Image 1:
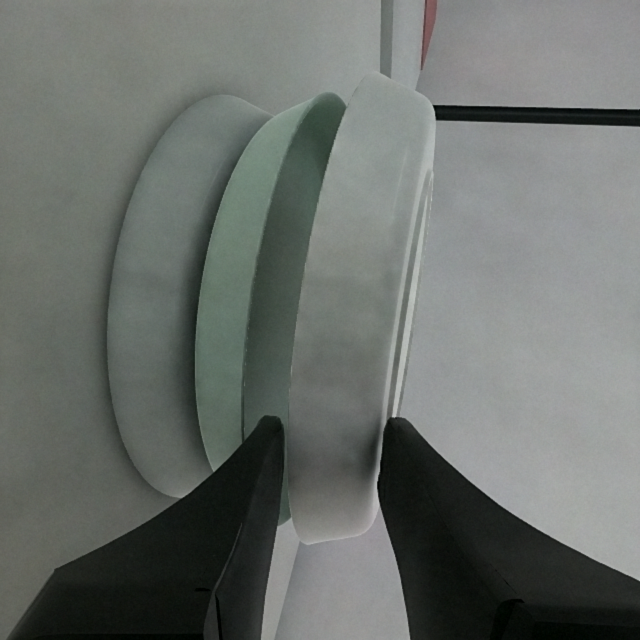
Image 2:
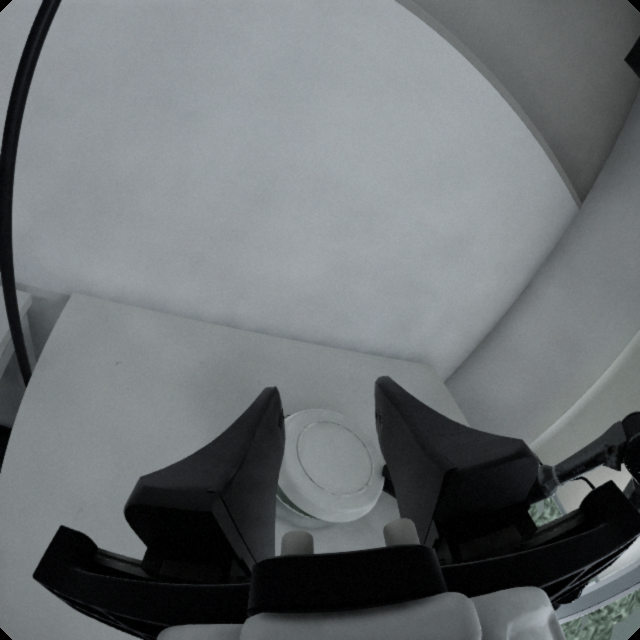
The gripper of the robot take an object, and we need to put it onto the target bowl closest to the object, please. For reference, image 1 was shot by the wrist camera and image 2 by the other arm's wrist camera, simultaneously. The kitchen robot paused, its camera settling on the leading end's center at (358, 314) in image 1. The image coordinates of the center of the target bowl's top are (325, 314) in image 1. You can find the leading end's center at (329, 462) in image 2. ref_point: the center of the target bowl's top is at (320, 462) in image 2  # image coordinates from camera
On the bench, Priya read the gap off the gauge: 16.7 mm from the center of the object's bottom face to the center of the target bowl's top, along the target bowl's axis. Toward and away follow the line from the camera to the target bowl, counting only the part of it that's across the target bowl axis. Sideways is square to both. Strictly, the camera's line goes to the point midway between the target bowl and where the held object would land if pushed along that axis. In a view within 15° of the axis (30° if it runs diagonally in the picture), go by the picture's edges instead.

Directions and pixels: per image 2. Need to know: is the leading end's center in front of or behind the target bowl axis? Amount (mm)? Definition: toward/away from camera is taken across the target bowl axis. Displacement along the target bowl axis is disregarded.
In front, 1.1 mm
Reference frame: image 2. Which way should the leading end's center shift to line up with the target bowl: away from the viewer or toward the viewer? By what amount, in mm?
Away, 1.1 mm
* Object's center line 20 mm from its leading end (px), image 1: (404, 320)
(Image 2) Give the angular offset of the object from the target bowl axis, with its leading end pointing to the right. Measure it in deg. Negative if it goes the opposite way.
-1
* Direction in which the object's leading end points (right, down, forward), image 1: [-0.96, -0.15, 0.24]
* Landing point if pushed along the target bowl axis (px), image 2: (324, 467)
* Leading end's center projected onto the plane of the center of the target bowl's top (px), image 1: (322, 309)
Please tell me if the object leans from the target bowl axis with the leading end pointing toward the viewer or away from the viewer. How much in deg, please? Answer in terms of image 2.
Toward, 1 degree
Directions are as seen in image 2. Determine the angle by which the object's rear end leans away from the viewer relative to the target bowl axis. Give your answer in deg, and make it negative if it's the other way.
+1
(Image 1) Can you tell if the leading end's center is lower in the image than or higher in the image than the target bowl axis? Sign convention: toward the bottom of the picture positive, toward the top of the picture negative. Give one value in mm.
-2.1
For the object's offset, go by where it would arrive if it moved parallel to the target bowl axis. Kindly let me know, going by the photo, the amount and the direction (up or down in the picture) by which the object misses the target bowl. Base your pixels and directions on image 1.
Up, 2.1 mm
